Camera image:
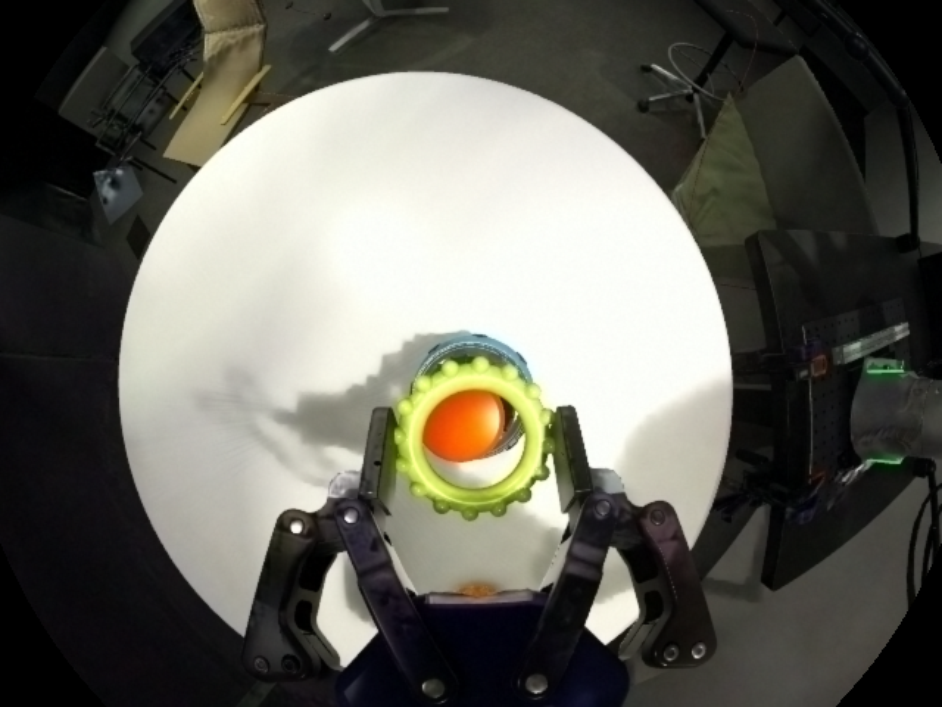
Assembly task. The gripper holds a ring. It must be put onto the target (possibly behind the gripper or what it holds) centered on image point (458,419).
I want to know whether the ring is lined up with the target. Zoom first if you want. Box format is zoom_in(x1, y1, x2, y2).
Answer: zoom_in(340, 320, 580, 560)
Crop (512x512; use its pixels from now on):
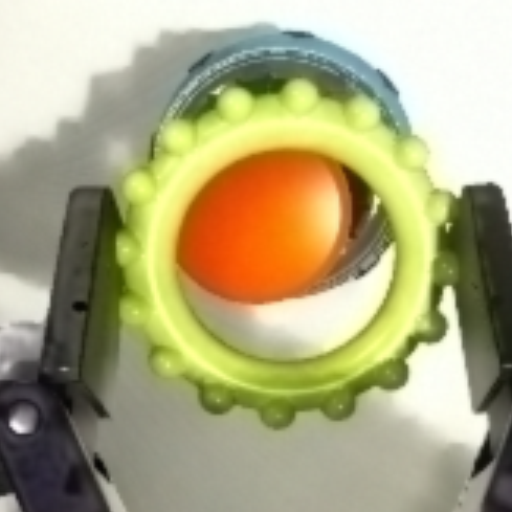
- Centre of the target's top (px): (252, 213)
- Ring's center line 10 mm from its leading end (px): (287, 261)
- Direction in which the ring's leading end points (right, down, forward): [-0.03, 0.06, 1.00]
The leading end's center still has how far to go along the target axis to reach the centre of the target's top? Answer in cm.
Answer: Hard to tell when looking along the axis: roughly 0 to 1.5 cm. A look from the side would settle it.
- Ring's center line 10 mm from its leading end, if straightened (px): (282, 261)
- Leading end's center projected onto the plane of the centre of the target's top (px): (286, 248)
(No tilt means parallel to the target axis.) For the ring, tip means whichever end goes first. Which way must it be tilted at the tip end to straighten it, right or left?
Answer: right
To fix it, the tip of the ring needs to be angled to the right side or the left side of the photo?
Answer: It needs to be angled to the right side.
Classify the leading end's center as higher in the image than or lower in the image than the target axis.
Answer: Lower
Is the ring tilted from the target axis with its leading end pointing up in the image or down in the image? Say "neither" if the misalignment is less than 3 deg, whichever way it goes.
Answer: neither
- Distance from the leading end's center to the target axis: 1.0 cm
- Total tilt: 5 deg
